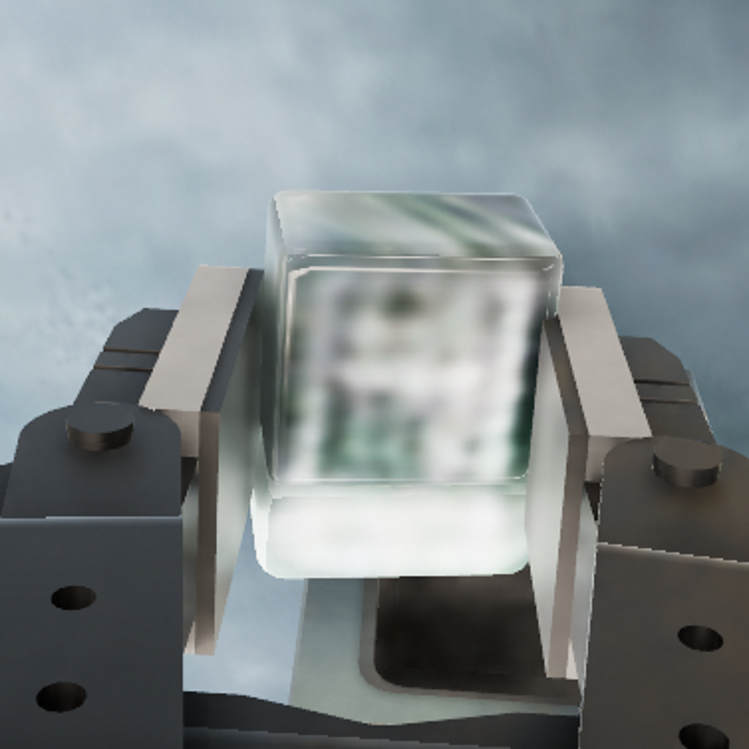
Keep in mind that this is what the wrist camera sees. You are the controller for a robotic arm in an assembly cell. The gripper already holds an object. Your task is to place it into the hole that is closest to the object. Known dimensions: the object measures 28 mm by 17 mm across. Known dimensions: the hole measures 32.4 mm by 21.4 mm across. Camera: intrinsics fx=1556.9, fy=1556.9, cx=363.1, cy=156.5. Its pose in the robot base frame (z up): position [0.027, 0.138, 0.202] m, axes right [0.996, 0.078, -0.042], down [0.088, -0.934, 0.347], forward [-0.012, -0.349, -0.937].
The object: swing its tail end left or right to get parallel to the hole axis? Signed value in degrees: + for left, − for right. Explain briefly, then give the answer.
Leading end at (385, 539)
30 mm back along its center line: (408, 275)
If it were straight, that would be at (402, 276)
The difference has a component of 6.2 px right
At about 10.32 px/mm, that's 6.2 / 10.32 = 0.6 mm
Its tail end leans asin(0.6 / 30) = 1° that way, so its leading end points left
Answer: 1
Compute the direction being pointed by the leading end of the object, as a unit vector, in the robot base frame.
[0.01, -1.00, 0.01]
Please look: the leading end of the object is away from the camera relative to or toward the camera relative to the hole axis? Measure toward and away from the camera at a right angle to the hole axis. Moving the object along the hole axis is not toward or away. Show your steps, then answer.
Leading end at (385, 539), hole at (527, 628)
Gap along the axis ≈ 11.3 mm
Pushed straight in, it lands at (380, 630)
Its miss has a component of 16.9 px toward the camera
Scale that way ≈ 5.89 px/mm
Offset = 16.9 / 5.89 = 2.9 mm
Answer: toward
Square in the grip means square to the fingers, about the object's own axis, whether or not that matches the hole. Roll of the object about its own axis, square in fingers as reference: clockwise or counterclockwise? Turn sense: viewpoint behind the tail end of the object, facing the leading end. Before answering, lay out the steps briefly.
Across its leading end, its midline runs from (255, 541) to (513, 537)
Square in the fingers, that would run from (255, 528) to (516, 550)
So it's rolled about 10° counterclockwise
Answer: counterclockwise
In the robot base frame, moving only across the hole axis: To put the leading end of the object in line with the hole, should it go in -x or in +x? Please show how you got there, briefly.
Move right ≈ 15.5 mm, along [1.00, 0.03, 0.06]
Move away from the camera ≈ 2.9 mm, along [0.06, 0.00, -1.00]
x: 15.5 × 1.0 + 2.9 × 0.06 = 15.7 mm
Answer: +x
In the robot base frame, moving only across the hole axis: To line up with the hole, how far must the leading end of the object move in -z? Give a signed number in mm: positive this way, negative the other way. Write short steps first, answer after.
Move right ≈ 15.5 mm, along [1.00, 0.03, 0.06]
Move away from the camera ≈ 2.9 mm, along [0.06, 0.00, -1.00]
z: 15.5 × 0.06 + 2.9 × -1.0 = -2.0 mm
Answer: 2.0
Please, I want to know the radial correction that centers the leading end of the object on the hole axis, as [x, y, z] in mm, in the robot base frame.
[15.7, 0.5, -1.9]
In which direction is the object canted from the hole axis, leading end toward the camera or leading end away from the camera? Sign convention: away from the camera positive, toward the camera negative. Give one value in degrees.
0
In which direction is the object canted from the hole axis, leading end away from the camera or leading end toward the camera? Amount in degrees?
0°
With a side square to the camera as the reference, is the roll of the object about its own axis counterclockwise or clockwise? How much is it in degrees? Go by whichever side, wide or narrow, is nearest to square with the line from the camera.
counterclockwise, 11°
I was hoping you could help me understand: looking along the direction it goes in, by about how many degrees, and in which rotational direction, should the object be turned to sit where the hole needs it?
10° clockwise
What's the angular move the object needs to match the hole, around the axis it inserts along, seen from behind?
10 degrees clockwise
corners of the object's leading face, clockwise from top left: (250, 498), (496, 495), (530, 583), (260, 589)
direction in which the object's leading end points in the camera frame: [-0.07, 0.94, 0.34]
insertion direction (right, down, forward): [-0.05, 0.94, 0.35]
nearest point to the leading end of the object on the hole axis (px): (536, 539)
